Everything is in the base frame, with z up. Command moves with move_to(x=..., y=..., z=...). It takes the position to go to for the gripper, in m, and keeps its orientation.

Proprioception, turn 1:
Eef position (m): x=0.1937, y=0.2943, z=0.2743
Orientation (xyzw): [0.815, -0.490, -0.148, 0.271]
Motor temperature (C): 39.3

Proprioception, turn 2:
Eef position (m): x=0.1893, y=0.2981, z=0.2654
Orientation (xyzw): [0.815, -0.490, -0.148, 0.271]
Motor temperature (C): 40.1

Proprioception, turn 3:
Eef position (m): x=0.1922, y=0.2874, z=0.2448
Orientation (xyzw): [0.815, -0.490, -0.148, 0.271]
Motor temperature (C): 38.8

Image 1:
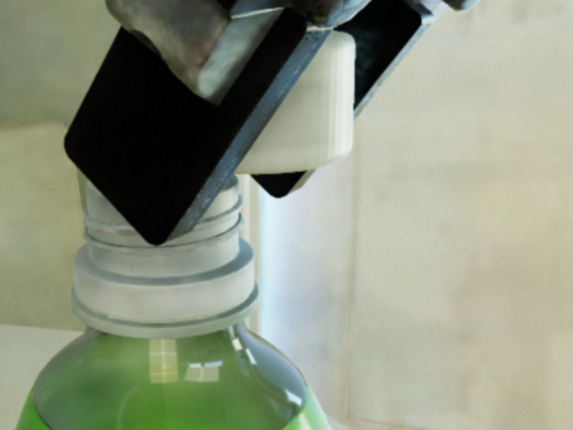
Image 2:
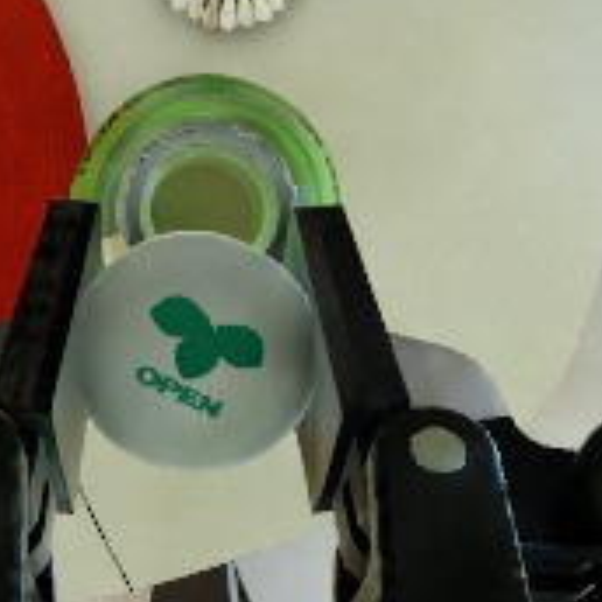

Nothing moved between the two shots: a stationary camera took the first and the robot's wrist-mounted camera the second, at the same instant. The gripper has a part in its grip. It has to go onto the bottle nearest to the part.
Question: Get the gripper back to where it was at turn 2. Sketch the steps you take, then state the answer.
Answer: Now at x=0.1922, y=0.2874, z=0.2448
Move by x=-0.0029, y=0.0107, z=0.0206
x: 0.1922 - 0.0029 = 0.1893
y: 0.2874 + 0.0107 = 0.2981
z: 0.2448 + 0.0206 = 0.2654
So: move_to(x=0.1893, y=0.2981, z=0.2654)
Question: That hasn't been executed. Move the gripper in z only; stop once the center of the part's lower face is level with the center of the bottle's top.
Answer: move_to(x=0.1922, y=0.2874, z=0.2380)
